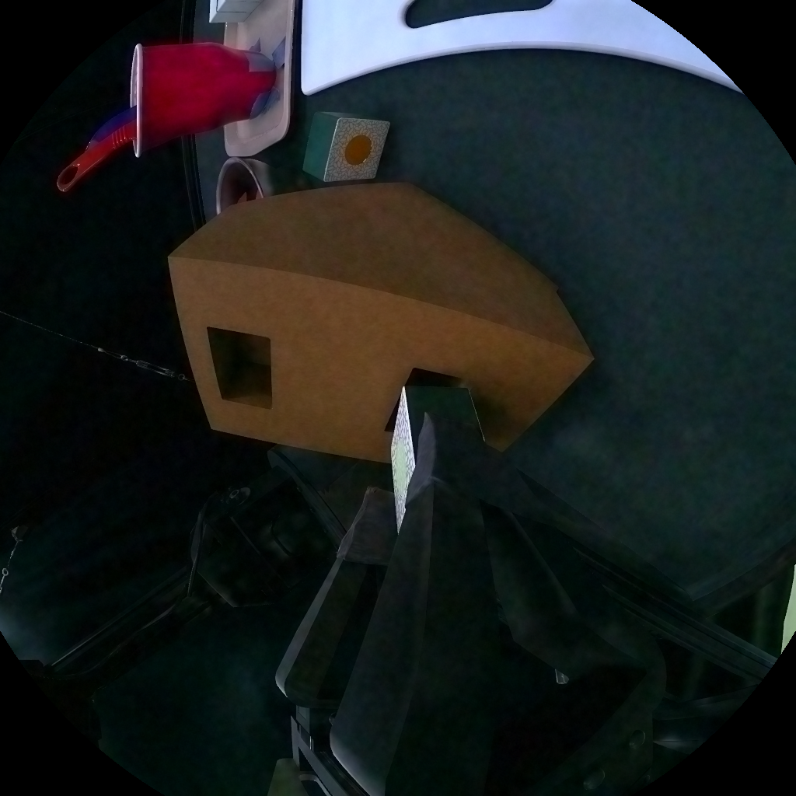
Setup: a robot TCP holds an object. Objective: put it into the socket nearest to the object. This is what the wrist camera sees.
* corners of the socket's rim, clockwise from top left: [413, 367], [476, 381], [434, 439], [383, 430]
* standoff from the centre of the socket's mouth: 5.0 mm
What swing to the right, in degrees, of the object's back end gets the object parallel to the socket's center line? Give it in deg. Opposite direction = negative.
-6
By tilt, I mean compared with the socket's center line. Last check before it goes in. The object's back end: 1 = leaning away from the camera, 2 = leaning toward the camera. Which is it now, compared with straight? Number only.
2
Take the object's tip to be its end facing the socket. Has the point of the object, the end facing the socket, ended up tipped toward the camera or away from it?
Away from it
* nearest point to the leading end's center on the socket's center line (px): [426, 420]
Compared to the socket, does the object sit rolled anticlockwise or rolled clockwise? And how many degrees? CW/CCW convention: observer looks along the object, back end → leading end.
anticlockwise, 9°
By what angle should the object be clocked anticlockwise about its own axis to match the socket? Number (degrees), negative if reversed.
-9
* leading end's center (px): [425, 420]
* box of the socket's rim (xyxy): [383, 367, 476, 439]
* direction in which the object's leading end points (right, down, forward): [-0.08, -0.75, 0.66]
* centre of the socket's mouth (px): [425, 408]
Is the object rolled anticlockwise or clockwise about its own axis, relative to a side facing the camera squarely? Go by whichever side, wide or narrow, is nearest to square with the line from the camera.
clockwise
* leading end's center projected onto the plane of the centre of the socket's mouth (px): [425, 408]
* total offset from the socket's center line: 0.2 mm
